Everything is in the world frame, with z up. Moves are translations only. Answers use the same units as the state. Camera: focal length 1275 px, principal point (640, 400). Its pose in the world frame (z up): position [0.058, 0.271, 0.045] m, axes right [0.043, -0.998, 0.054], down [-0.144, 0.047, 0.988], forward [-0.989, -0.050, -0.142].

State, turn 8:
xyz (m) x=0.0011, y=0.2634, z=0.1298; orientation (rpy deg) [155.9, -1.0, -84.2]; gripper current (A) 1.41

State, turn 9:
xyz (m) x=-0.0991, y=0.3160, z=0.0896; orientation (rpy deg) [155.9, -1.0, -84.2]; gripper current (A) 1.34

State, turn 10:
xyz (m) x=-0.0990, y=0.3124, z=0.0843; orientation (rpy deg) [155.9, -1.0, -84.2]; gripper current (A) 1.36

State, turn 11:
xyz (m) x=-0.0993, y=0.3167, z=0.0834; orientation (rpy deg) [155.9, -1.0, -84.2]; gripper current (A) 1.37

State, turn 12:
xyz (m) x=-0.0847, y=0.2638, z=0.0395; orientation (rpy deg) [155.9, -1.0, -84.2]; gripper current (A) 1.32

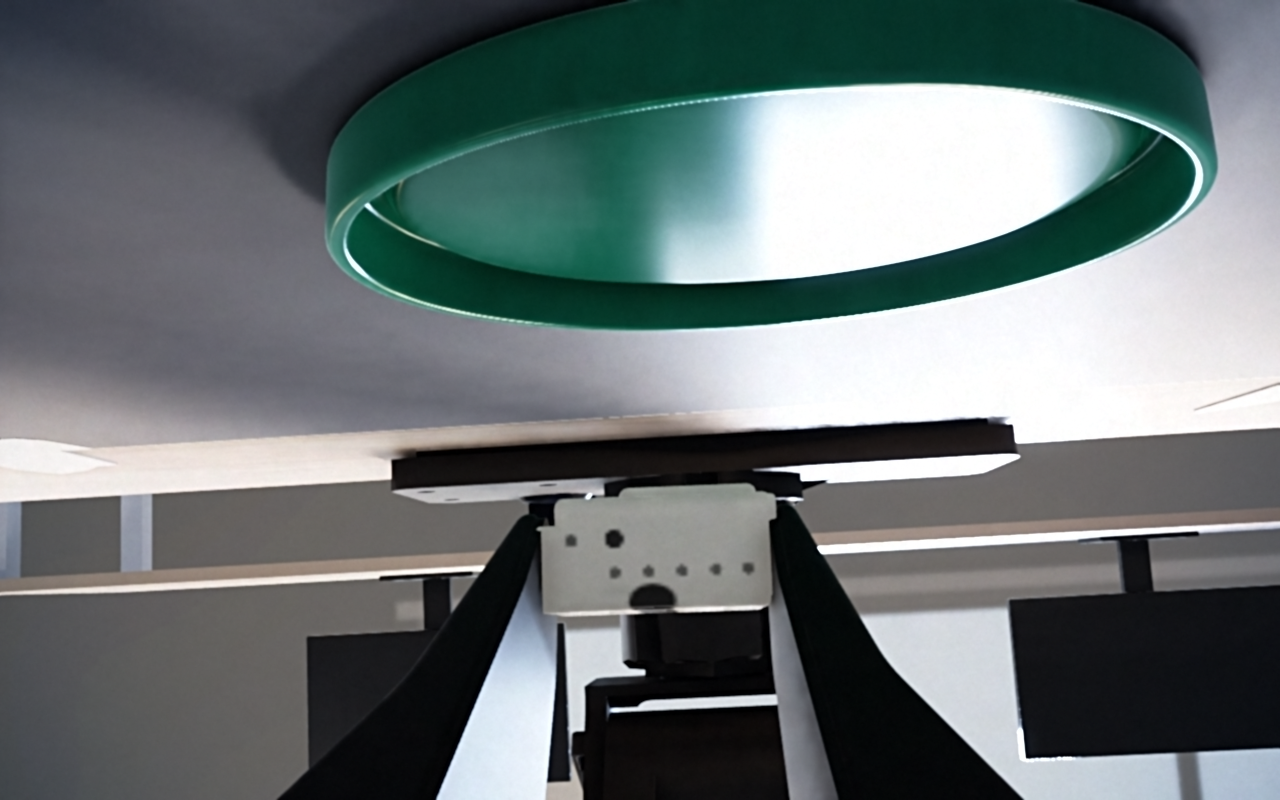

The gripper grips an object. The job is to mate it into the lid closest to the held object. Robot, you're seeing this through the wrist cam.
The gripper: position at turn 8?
x=0.0011, y=0.2634, z=0.1298
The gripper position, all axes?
x=-0.0847, y=0.2638, z=0.0395
